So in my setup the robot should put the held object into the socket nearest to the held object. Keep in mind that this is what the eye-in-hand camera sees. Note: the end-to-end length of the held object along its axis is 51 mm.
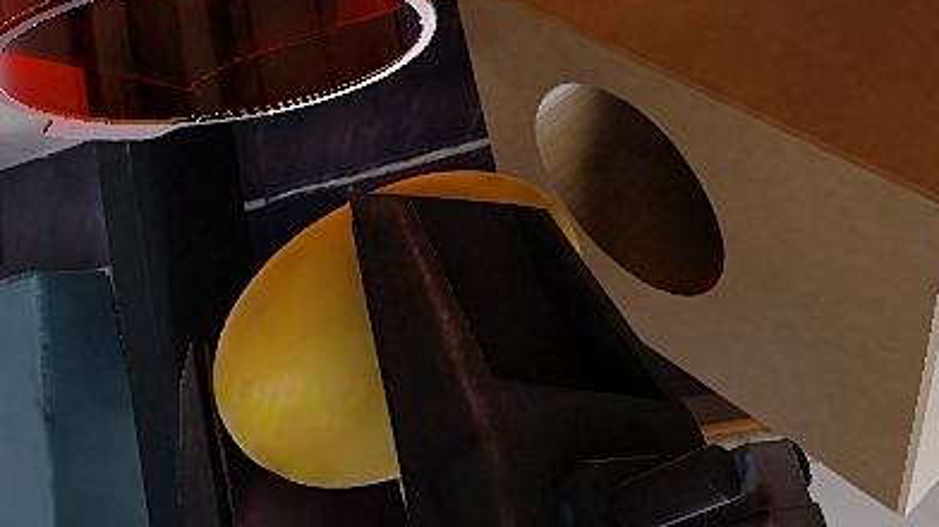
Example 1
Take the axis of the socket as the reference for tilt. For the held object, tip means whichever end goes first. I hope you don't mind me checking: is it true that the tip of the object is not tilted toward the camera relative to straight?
No
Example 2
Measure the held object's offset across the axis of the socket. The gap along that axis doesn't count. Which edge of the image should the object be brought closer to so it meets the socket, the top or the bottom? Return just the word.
bottom
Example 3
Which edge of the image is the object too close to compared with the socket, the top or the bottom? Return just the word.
top
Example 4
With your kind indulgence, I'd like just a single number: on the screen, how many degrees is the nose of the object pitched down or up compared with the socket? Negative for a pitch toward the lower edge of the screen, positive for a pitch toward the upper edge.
-6°
